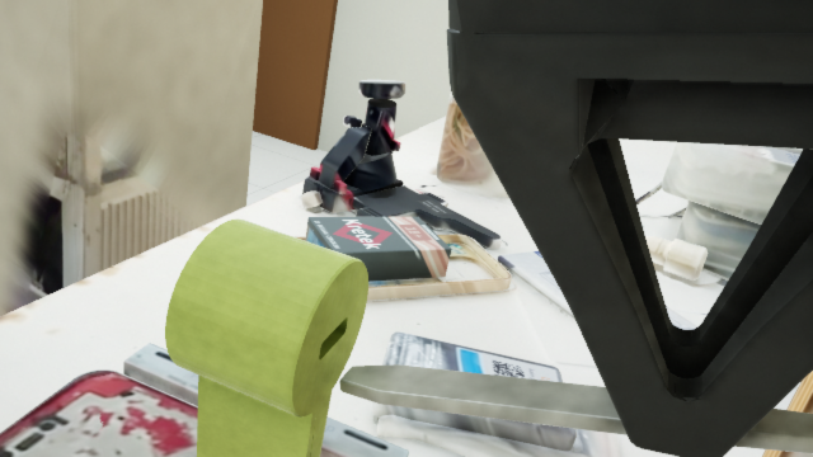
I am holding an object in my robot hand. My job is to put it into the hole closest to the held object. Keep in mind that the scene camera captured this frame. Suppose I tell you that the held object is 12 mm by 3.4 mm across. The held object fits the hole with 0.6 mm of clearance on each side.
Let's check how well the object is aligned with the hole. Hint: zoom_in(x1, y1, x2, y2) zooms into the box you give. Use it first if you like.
zoom_in(210, 167, 500, 457)
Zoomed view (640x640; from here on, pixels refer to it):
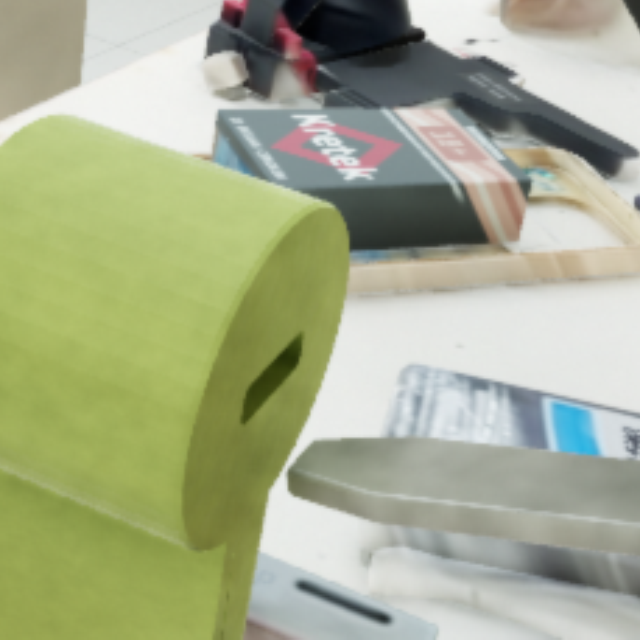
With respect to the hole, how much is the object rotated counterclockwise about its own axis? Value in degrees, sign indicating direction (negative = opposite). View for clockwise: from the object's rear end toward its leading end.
0
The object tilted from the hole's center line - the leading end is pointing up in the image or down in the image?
Down
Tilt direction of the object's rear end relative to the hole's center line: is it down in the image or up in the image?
Up
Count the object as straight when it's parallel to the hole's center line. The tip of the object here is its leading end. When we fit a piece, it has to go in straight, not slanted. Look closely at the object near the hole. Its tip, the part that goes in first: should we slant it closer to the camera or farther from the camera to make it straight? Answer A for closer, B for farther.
A
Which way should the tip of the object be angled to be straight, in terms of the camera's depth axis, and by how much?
Toward the camera, 13°
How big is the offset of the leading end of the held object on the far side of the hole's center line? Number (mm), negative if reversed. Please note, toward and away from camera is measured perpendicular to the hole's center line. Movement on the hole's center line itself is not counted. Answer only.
6.1
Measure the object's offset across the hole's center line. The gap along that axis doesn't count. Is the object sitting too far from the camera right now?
Yes
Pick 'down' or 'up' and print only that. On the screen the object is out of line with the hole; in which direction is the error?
down
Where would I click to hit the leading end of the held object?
[298, 466]
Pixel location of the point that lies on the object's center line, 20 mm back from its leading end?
[481, 487]
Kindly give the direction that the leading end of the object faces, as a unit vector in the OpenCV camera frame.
[-0.92, -0.01, 0.39]
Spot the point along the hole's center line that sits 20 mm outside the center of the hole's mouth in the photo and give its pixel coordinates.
[459, 448]
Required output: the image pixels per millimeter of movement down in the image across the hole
10.3
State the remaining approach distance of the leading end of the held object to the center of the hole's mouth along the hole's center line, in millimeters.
4.1 mm
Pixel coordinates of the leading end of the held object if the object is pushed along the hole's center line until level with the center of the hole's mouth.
[262, 452]
